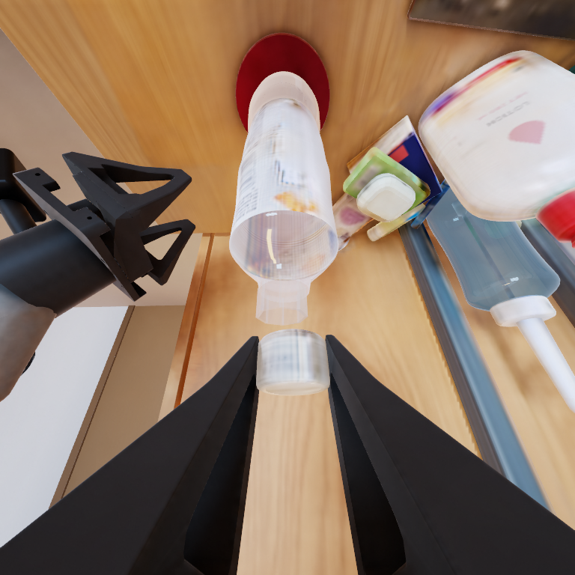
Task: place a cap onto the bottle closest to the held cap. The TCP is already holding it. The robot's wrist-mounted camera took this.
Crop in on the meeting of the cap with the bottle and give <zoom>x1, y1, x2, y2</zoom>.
<zoom>240, 300, 380, 440</zoom>
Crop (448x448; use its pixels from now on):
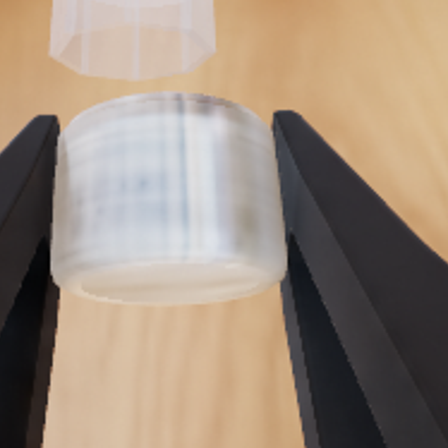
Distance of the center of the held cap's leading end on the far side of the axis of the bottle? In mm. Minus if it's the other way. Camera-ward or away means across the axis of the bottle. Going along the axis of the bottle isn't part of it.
+0.7
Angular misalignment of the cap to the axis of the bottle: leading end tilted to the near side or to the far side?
far side
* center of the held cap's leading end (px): [165, 132]
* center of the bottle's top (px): [132, 54]
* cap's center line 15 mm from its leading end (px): [168, 247]
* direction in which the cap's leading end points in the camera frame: [-0.01, -0.80, 0.60]
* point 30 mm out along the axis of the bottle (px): [130, 284]
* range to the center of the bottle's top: 9.8 cm
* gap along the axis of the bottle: 11.2 mm
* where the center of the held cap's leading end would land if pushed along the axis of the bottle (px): [163, 55]
